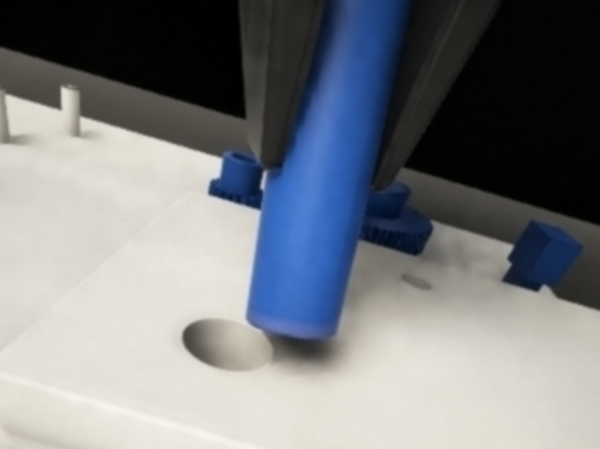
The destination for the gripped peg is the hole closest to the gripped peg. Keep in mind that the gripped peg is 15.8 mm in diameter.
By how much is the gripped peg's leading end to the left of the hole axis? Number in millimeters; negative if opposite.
-10.0
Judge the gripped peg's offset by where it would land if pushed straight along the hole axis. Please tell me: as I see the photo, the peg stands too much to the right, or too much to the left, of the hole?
Too much to the right
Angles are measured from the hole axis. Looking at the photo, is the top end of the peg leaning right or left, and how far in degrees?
Left, 6°
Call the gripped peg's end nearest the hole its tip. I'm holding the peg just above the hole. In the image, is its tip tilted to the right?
Yes
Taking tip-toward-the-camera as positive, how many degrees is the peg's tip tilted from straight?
19 degrees
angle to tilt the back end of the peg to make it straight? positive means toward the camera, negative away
+19°
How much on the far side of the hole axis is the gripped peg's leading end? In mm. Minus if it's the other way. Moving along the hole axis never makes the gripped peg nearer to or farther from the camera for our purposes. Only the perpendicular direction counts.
-2.7
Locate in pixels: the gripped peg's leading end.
(290, 328)
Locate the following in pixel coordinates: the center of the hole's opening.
(228, 342)
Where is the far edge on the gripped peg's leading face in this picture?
(291, 320)
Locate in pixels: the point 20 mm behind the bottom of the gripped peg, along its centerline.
(314, 200)
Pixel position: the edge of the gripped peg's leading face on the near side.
(289, 337)
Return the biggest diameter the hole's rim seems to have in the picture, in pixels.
91
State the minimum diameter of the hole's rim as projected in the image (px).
50
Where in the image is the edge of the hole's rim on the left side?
(184, 330)
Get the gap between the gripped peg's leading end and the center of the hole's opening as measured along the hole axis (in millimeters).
7.9
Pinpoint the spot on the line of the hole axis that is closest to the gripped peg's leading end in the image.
(236, 305)
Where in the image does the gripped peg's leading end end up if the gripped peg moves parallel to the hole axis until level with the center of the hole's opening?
(278, 364)
